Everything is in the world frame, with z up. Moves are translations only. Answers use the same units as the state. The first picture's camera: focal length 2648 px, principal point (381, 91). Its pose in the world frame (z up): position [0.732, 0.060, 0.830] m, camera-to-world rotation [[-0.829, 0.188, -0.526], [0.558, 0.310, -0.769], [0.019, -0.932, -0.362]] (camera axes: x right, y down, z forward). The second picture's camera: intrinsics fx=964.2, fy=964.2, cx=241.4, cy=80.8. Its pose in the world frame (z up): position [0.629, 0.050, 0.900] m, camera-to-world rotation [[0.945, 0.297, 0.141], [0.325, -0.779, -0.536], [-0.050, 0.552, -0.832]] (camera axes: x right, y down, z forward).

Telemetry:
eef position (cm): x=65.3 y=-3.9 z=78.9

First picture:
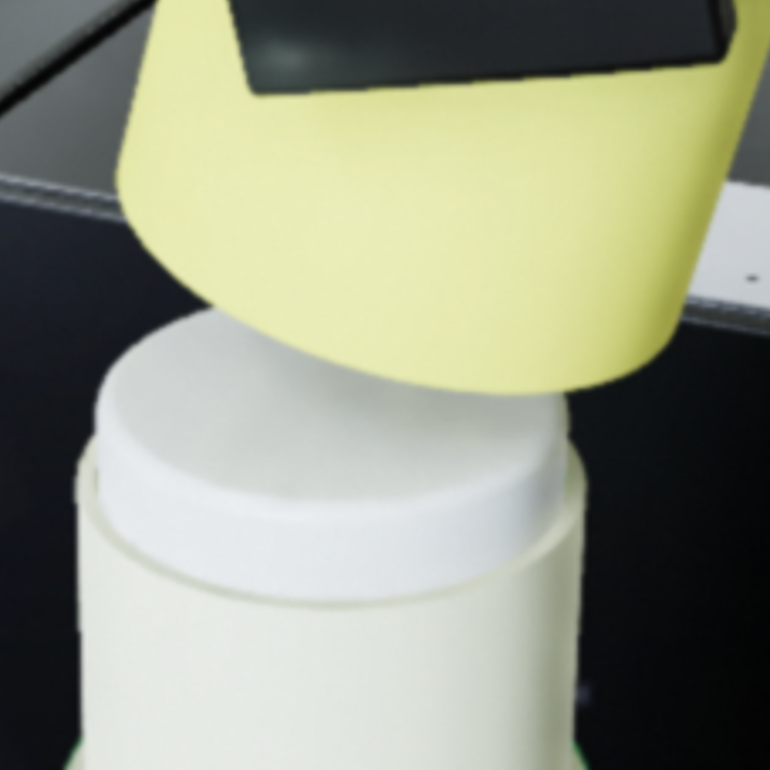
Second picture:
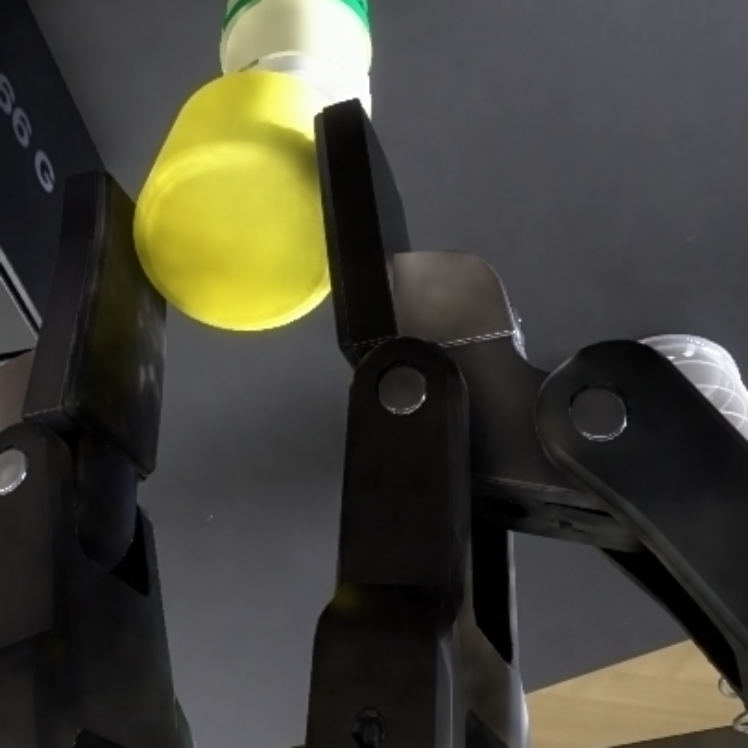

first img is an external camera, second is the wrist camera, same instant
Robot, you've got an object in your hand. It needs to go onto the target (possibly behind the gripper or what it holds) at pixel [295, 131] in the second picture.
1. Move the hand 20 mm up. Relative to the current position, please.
x=0.0 y=0.0 z=2.0
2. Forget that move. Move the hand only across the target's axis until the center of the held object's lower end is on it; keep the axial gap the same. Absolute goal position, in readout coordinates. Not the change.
x=65.8 y=-3.7 z=78.9
